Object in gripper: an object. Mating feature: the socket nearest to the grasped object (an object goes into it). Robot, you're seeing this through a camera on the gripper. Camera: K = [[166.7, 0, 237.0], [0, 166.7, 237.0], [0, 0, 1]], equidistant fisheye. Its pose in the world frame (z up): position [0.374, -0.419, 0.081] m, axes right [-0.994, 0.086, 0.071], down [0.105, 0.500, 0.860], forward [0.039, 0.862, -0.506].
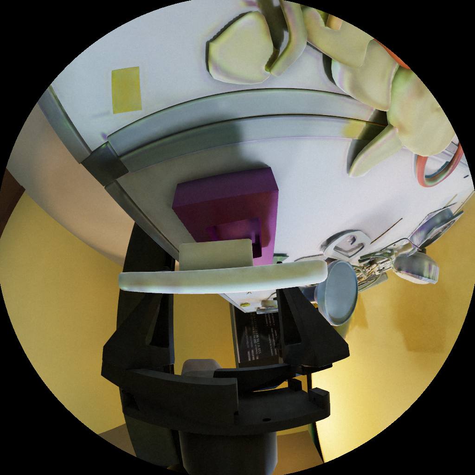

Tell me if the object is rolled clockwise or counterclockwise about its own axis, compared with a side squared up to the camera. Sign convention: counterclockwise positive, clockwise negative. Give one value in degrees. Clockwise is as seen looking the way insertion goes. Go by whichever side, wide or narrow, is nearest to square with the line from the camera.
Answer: 6

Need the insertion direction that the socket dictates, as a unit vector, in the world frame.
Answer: [0.00, 0.00, -1.00]

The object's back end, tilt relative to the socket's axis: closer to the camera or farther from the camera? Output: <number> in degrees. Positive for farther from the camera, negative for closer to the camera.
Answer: 12

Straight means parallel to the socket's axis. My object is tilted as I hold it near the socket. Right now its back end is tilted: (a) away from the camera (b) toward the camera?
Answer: a

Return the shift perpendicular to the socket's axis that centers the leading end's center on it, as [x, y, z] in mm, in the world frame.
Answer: [-10.9, 21.7, 0.0]

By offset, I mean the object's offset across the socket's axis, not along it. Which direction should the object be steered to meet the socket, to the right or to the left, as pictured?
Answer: It should be steered to the right.

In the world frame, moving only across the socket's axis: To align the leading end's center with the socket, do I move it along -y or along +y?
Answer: +y

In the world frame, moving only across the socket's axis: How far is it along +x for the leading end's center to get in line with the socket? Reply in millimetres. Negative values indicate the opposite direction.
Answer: -10.9

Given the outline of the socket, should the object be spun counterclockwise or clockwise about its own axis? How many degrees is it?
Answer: Counterclockwise, 7 deg

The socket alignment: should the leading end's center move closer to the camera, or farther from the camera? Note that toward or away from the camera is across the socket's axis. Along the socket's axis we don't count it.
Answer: Farther

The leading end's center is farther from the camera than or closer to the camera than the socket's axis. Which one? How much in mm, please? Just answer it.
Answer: Closer, 20.6 mm
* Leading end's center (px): (220,253)
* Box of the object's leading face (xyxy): [181, 236, 249, 262]
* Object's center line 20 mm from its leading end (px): (222,285)
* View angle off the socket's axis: 62 deg
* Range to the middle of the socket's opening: 12.9 cm
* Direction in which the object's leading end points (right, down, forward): [-0.06, -0.95, 0.31]
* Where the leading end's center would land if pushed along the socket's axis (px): (220,231)
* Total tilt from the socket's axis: 12 deg
